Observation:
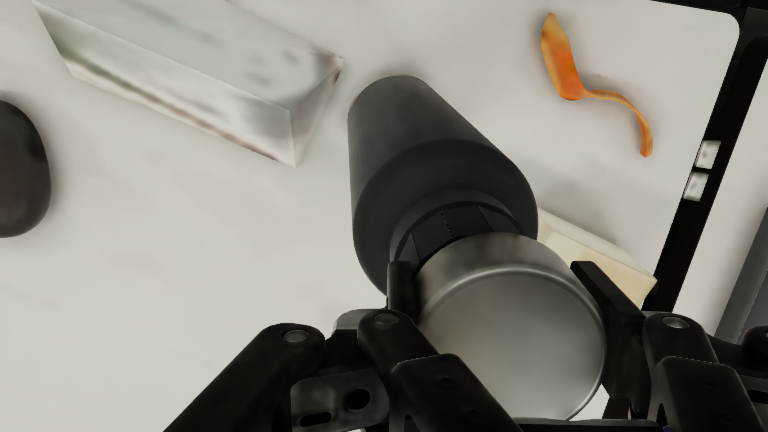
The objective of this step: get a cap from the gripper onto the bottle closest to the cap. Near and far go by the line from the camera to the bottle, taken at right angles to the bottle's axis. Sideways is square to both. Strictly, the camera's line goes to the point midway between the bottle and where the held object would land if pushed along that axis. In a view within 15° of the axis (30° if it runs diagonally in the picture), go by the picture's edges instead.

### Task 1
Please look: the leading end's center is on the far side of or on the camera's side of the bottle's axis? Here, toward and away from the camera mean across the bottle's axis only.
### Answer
far side
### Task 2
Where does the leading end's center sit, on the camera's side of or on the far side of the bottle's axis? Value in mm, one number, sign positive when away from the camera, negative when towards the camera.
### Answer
3
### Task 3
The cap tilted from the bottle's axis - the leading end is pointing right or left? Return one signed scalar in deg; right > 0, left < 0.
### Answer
4
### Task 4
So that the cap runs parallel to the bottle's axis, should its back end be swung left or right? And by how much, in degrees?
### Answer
right, 4°
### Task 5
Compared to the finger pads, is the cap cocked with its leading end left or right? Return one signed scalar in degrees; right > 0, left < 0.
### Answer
2
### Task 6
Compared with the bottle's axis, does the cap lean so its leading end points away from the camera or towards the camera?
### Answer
away
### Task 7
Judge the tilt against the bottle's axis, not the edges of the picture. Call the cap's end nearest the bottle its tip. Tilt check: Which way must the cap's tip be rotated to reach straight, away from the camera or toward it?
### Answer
The tip must be rotated 6° toward the camera.
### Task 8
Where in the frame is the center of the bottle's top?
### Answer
(478, 300)
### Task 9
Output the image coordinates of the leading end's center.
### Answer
(492, 314)
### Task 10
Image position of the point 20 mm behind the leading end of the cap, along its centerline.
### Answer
(505, 351)
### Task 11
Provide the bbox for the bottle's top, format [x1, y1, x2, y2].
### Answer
[404, 232, 550, 363]
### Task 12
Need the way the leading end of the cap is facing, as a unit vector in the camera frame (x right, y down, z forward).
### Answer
[0.03, -0.29, 0.96]
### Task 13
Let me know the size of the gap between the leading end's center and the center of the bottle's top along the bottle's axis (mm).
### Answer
6 mm
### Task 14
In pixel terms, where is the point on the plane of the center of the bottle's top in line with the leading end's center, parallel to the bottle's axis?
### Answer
(487, 304)
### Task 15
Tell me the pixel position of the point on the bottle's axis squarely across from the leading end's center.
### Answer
(483, 310)
